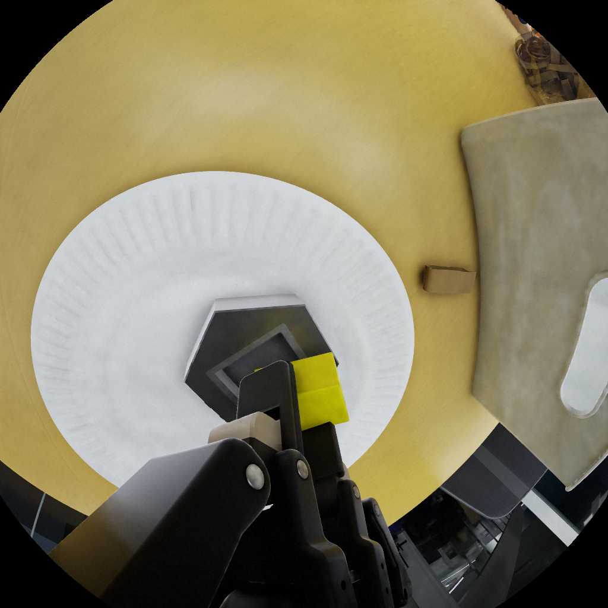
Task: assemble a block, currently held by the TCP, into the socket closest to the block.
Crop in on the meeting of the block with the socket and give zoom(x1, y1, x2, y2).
zoom(180, 230, 430, 480)
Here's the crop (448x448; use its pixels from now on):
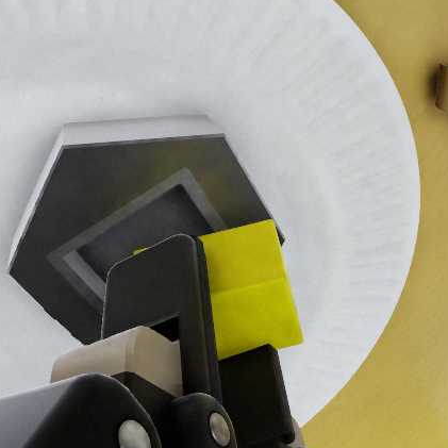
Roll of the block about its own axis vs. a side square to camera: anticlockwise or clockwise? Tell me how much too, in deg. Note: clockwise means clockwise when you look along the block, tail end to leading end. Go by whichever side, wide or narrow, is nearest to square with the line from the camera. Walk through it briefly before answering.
Across its leading end, its midline runs from [153, 284] to [283, 255]
Square to the camera, that would run from [149, 274] to [284, 265]
So it's rolled about 13° anticlockwise
=> Anticlockwise, 13°
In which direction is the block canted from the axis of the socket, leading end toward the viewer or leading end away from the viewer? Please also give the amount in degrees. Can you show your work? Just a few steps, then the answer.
If it were straight, the block would be seen about 40° from end-on
It's seen about 49° from end-on
Its tail end leans 49 - 40 = 9° away from the viewer, so its leading end points toward the viewer
=> Toward, 9°
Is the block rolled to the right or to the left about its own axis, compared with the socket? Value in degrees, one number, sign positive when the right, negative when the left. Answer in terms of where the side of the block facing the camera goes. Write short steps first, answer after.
Across its leading end, its midline runs from [153, 284] to [283, 255]
Matched to the socket, that would run from [159, 291] to [279, 247]
So it's rolled about 11° to the right
=> 11
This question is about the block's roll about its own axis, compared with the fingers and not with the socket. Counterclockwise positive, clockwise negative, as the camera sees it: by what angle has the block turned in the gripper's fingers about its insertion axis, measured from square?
-15°
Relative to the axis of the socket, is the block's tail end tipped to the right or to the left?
Left
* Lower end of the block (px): [217, 271]
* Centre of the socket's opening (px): [151, 260]
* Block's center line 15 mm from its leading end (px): [220, 322]
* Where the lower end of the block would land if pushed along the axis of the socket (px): [205, 247]
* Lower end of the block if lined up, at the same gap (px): [158, 285]
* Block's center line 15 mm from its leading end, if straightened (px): [237, 310]
